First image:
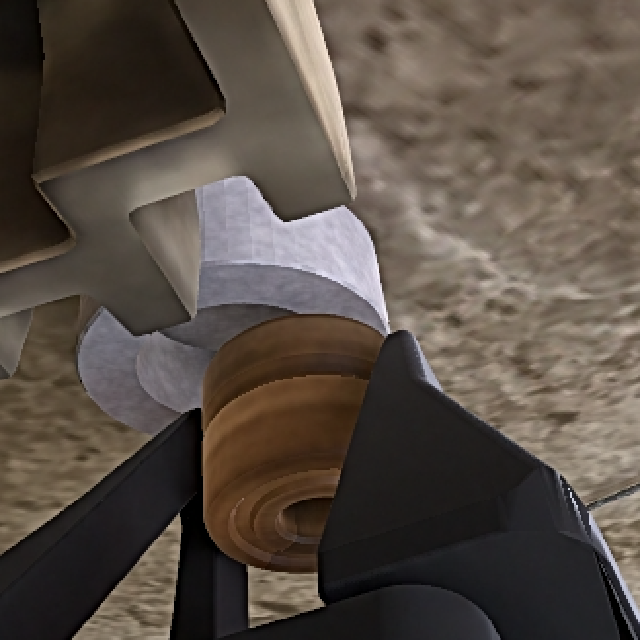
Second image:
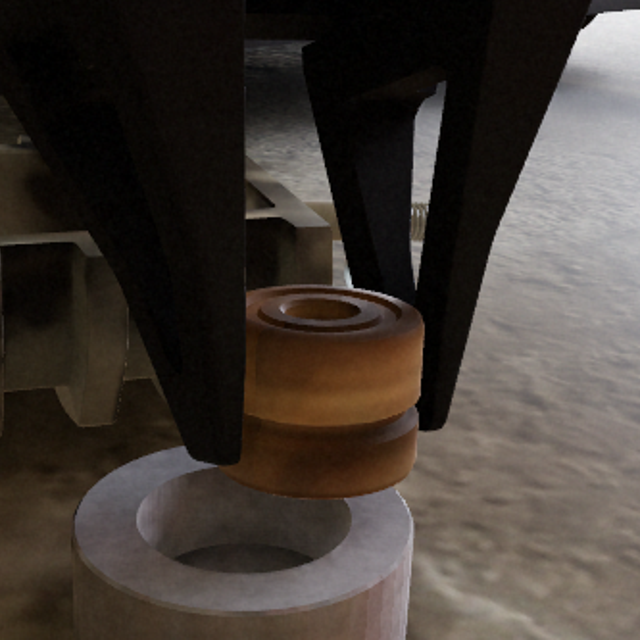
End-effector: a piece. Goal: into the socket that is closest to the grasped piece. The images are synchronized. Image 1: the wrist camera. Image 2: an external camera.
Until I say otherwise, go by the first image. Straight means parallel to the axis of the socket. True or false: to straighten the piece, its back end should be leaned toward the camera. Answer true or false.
false
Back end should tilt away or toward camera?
away
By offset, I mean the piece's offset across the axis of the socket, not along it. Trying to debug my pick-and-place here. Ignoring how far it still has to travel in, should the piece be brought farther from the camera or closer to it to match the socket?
Farther
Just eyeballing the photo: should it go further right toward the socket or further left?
It should go further left.
